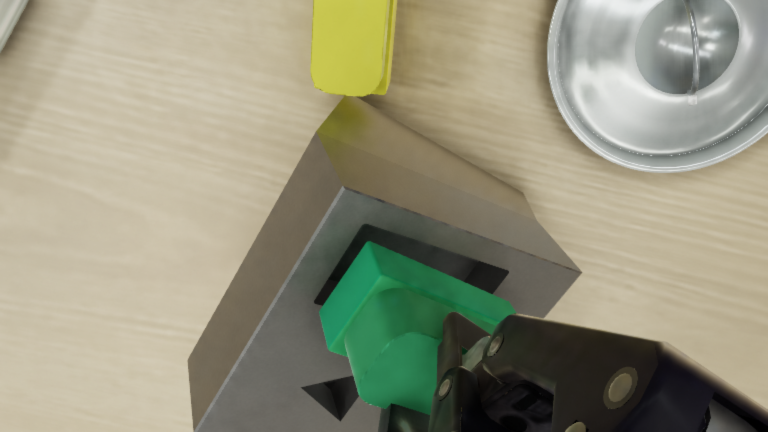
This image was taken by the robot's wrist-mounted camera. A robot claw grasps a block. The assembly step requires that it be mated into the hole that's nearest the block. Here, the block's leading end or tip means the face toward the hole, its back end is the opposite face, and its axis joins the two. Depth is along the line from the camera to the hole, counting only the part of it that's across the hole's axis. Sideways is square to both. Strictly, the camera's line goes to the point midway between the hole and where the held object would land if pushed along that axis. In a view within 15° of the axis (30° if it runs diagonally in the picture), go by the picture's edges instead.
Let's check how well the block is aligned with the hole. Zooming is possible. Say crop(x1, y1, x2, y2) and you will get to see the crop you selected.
crop(160, 12, 580, 432)
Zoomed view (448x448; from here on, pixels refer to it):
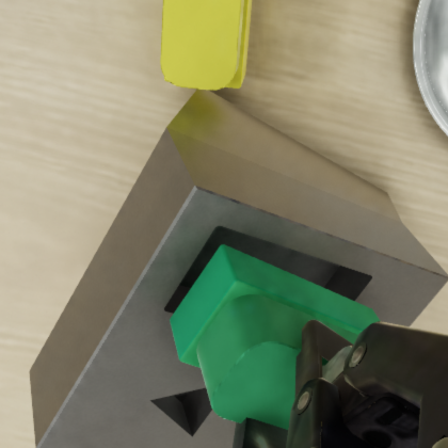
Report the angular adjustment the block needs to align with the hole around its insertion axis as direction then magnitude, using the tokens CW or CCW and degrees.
CCW 3
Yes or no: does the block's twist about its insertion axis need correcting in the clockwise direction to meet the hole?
No
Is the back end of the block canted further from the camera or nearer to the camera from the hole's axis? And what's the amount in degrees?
Nearer, 6°
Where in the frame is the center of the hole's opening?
(273, 292)
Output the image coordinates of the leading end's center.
(275, 315)
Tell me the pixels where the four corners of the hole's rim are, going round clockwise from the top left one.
(217, 224), (374, 276), (318, 347), (162, 310)
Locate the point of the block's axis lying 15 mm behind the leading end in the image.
(290, 345)
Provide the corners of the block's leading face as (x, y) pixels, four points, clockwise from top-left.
(221, 243), (374, 309), (320, 375), (167, 321)
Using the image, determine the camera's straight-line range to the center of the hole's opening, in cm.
22.3 cm
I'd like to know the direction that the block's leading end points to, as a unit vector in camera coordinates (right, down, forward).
[-0.24, -0.50, 0.83]
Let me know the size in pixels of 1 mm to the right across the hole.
3.0
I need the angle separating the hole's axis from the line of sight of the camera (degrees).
47°
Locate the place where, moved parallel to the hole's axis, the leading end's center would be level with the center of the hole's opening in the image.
(265, 295)
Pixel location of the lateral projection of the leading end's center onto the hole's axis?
(283, 311)
